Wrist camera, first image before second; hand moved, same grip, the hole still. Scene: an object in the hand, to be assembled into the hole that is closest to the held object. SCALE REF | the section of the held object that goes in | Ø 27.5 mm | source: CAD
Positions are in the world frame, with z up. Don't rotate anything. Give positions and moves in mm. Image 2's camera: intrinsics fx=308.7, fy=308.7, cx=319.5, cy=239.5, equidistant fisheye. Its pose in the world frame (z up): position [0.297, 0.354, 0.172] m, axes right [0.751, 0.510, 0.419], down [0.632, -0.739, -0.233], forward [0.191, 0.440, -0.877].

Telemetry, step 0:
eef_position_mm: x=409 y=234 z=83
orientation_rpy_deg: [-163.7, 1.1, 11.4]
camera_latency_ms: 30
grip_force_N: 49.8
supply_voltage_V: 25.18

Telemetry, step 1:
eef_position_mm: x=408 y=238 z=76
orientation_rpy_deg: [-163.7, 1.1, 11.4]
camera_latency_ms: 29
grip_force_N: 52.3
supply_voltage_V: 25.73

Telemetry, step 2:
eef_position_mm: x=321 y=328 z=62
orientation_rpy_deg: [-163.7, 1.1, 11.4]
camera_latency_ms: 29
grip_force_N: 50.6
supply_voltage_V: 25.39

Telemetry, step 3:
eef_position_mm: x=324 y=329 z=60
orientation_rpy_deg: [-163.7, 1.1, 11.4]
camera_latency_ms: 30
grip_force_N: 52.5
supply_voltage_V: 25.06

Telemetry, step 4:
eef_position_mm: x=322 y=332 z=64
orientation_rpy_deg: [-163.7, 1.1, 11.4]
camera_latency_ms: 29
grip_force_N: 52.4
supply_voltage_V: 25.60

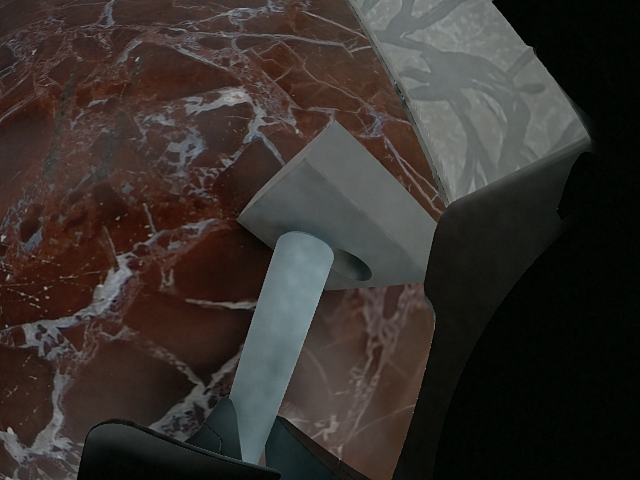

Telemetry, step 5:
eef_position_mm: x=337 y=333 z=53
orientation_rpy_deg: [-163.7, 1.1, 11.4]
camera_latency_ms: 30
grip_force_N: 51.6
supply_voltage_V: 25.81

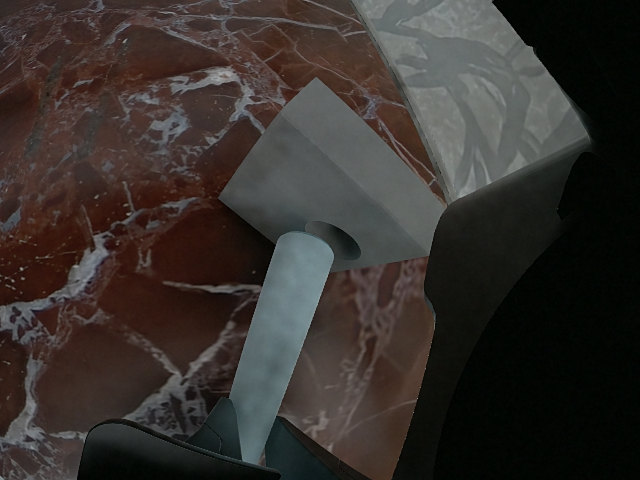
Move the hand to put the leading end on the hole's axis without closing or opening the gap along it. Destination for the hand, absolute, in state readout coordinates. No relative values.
x=344 y=333 z=63
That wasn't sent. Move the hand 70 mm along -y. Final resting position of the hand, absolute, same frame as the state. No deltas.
x=337 y=263 z=53
